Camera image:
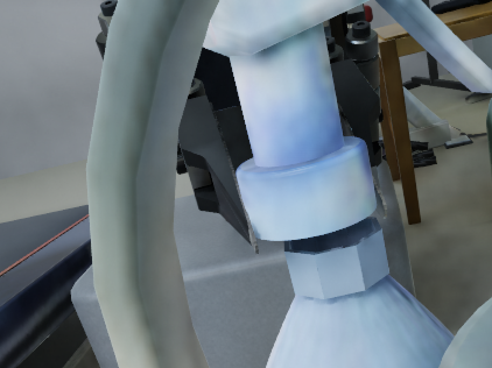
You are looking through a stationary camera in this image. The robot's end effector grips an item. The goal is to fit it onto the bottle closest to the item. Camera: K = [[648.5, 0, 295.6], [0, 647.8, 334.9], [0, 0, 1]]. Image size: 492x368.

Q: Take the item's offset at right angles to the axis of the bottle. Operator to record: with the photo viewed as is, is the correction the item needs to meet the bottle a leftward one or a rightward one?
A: Rightward
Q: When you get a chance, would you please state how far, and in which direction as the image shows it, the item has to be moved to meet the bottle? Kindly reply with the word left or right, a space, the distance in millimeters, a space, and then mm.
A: right 3.5 mm
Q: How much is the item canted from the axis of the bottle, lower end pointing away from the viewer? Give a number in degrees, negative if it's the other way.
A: -0.8
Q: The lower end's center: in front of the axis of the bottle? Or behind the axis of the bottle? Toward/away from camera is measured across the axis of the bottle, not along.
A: In front
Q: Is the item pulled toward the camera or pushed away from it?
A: pulled
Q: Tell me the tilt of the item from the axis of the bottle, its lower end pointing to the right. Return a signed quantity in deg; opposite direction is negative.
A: -0.9
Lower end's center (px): (313, 216)
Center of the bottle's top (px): (331, 234)
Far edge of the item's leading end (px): (310, 200)
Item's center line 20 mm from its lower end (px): (296, 136)
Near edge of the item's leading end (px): (316, 236)
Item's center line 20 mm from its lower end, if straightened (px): (294, 137)
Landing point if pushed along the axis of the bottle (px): (318, 240)
